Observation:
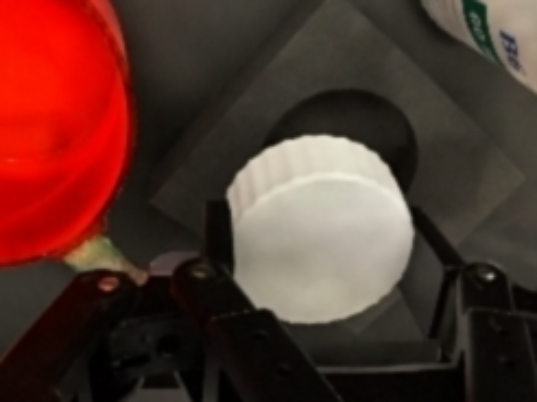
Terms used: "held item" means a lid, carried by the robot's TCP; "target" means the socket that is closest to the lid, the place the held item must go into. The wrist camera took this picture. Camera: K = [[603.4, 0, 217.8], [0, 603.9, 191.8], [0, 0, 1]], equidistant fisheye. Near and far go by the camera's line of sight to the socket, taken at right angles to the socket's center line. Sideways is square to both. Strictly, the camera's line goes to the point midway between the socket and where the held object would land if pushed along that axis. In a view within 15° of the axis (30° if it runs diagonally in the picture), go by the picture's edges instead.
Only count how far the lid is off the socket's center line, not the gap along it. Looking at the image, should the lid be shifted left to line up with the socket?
No
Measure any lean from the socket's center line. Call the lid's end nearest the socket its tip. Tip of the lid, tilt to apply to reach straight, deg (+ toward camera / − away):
-2.3°
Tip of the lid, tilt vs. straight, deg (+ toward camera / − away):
2.3°
